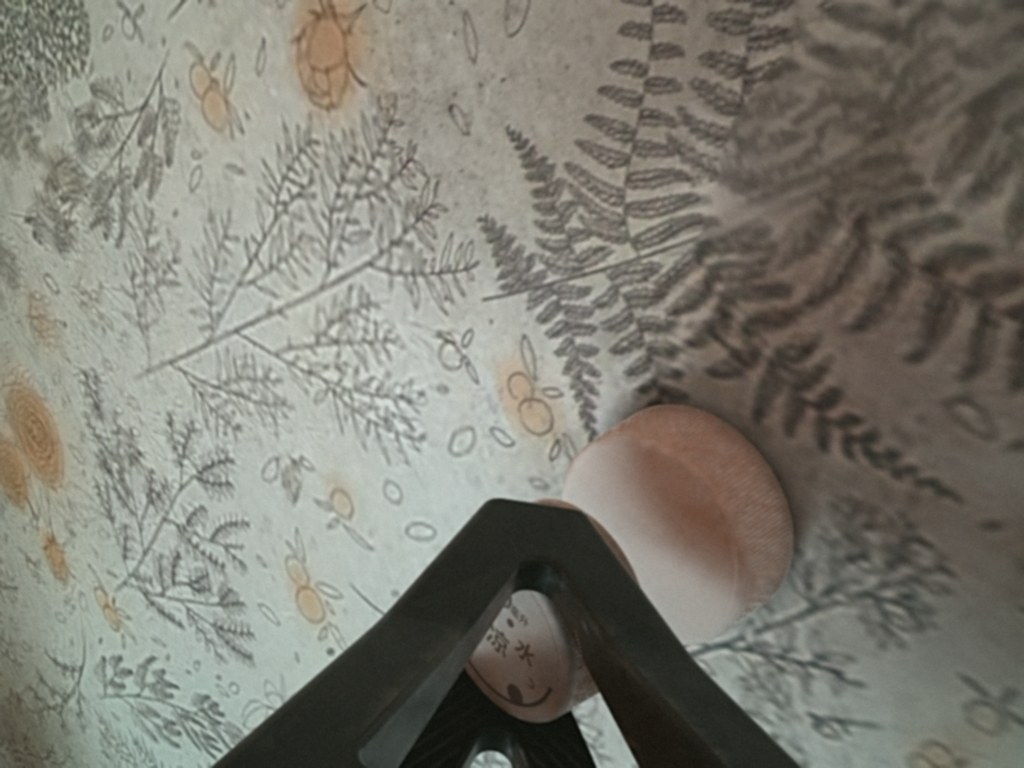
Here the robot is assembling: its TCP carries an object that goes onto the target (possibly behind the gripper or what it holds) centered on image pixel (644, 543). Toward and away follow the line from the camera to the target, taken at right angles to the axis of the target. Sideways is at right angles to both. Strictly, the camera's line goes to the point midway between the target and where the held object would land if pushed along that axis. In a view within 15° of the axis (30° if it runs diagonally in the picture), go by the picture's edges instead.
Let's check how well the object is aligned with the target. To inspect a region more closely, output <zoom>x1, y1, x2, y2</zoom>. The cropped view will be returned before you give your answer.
<zoom>400, 208, 960, 768</zoom>
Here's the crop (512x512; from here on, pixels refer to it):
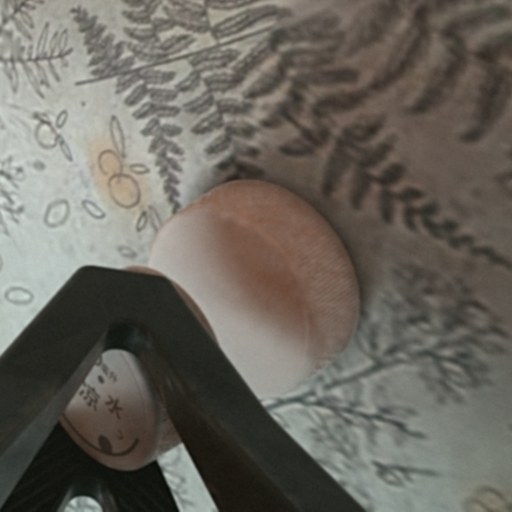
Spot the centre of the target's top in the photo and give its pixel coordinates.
[223, 306]
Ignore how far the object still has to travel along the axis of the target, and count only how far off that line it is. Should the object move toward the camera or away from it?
away
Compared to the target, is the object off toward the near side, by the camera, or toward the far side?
Toward the near side, 7 mm.
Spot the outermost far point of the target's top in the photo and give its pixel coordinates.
[168, 344]
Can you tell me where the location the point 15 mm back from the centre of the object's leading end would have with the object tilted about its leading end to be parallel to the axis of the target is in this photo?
[96, 391]
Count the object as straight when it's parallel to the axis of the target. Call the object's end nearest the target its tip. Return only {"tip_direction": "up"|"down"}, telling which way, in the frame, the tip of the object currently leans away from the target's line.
{"tip_direction": "down"}
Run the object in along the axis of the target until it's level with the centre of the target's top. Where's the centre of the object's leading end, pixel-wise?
[244, 291]
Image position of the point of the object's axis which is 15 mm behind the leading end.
[91, 387]
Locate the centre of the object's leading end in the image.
[159, 349]
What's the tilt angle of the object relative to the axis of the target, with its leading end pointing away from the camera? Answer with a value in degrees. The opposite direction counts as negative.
-2
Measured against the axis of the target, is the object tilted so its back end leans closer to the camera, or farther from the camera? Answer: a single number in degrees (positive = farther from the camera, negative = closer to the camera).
2
